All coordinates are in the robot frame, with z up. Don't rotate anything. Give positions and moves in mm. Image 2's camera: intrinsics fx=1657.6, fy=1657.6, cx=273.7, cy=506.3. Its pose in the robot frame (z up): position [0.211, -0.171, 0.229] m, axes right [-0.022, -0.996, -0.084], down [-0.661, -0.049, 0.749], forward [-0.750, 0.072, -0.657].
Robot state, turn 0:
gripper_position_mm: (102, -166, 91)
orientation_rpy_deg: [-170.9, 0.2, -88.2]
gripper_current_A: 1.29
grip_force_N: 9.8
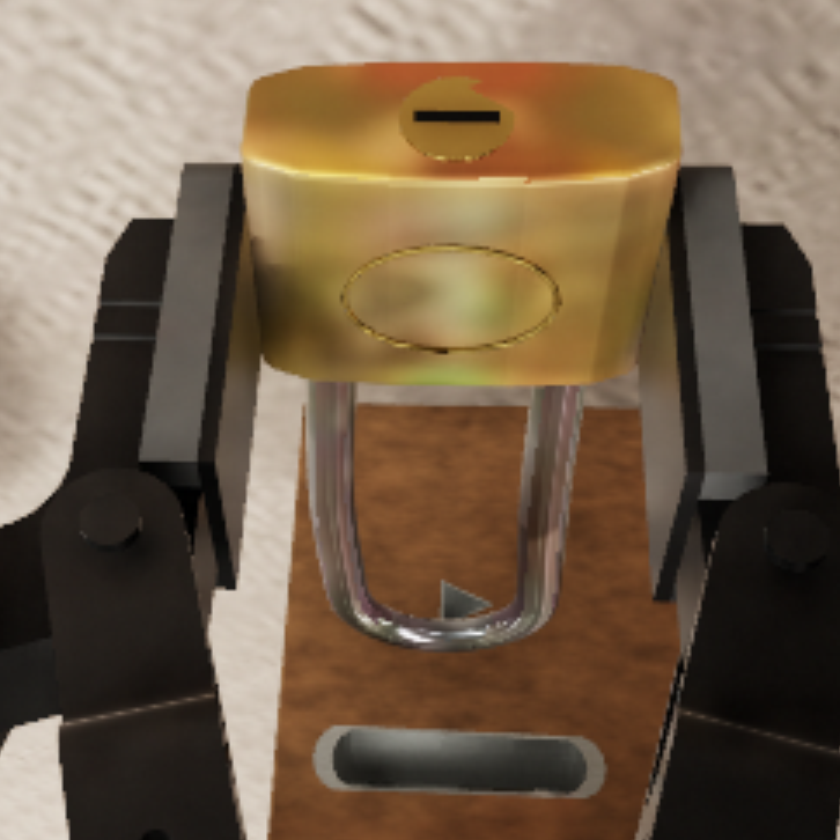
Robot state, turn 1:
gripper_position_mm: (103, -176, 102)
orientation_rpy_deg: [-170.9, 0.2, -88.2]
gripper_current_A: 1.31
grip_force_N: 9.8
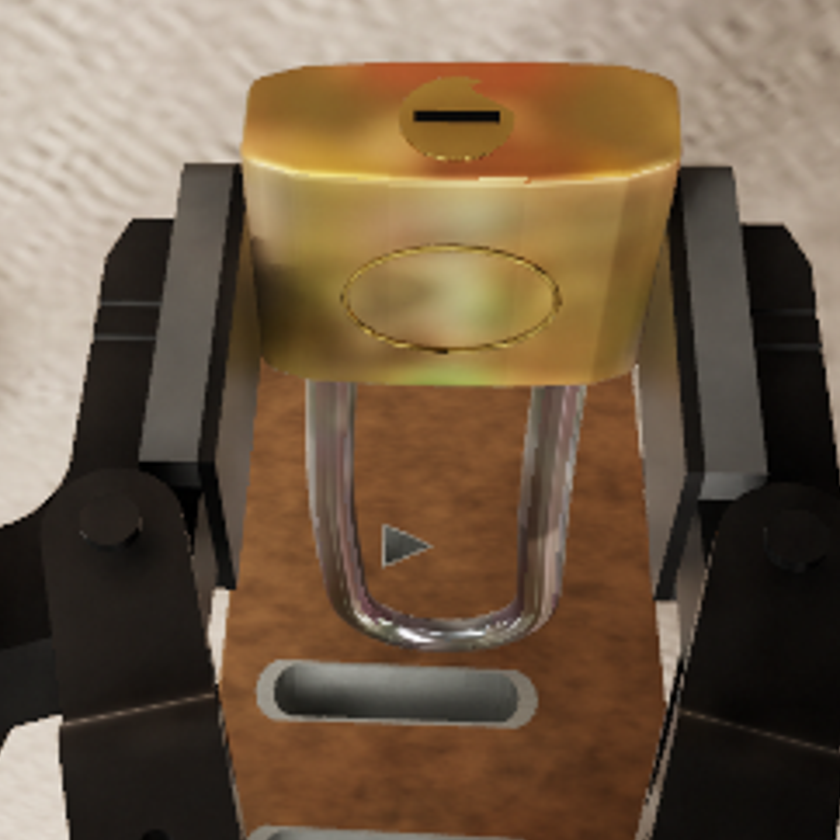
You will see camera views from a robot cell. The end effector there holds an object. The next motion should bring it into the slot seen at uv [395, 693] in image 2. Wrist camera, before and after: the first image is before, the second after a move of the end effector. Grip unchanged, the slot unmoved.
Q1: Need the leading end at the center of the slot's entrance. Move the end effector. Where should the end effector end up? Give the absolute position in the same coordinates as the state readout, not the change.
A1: (91, -170, 102)
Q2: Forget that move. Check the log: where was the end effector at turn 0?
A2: (102, -166, 91)
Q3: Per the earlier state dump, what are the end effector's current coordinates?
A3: (103, -176, 102)
